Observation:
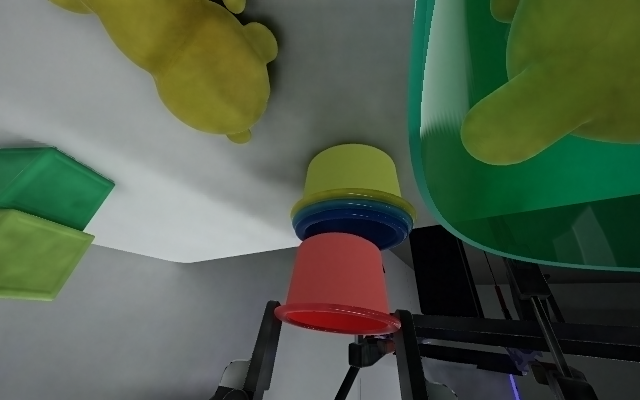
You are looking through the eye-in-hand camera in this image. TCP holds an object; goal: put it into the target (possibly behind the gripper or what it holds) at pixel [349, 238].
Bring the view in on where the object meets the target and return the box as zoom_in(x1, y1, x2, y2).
zoom_in(230, 190, 440, 400)
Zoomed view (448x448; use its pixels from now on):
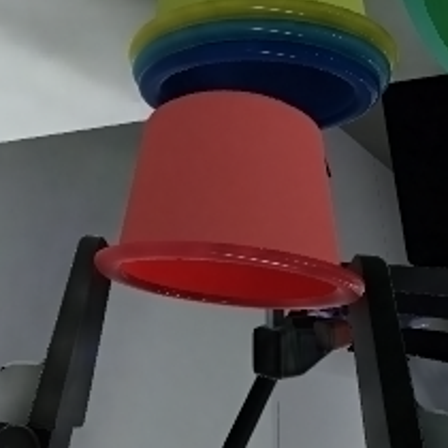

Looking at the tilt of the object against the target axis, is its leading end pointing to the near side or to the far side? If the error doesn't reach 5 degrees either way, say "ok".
Far side

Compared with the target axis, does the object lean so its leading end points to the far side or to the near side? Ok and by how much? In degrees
Far side, 10 degrees

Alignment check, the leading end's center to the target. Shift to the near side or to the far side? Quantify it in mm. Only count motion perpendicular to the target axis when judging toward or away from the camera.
Near side, 8 mm

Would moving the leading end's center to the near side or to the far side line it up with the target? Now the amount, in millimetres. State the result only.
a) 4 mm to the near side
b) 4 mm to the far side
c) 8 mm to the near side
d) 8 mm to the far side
c

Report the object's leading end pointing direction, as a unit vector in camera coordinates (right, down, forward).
[0.10, -0.76, 0.64]

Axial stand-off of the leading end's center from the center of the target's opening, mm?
7 mm

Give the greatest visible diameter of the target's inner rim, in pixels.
203 px

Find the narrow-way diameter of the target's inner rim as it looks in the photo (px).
70 px

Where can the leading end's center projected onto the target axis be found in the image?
[254, 125]

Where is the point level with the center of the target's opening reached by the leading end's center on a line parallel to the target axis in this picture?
[232, 111]

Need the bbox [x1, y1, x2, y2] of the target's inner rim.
[156, 62, 358, 132]

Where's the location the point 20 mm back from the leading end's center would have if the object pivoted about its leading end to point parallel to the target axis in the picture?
[230, 197]

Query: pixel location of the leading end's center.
[231, 131]

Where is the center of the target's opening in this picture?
[254, 104]

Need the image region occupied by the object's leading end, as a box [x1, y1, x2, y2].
[149, 87, 317, 164]

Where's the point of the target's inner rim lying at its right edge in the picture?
[357, 107]

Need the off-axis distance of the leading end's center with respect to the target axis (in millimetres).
11 mm
